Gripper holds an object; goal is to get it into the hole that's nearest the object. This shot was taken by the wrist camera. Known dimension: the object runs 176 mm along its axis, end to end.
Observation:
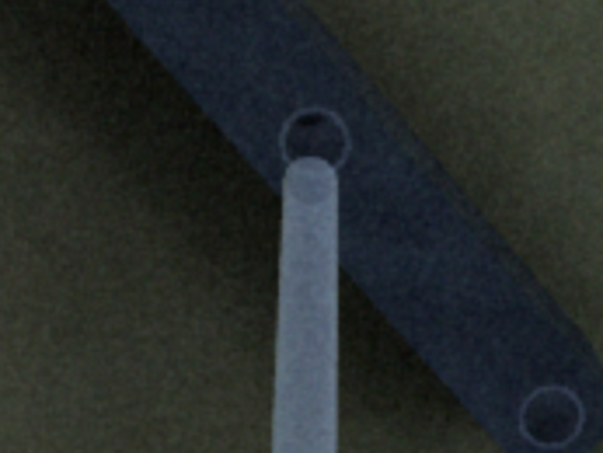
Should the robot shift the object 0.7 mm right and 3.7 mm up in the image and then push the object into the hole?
No. Swing the object's tail end 4° right and 14° up in the image, pivoting on its leading end. Then make that move, and slide it straight in.

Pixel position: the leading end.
[310, 180]

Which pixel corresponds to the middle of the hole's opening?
[314, 142]

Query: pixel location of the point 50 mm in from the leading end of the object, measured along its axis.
[304, 432]

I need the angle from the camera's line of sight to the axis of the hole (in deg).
13°

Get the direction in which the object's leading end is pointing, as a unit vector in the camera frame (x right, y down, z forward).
[-0.02, -0.64, 0.77]

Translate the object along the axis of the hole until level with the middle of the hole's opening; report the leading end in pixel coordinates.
[309, 176]

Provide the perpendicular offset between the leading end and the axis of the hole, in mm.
3.8 mm
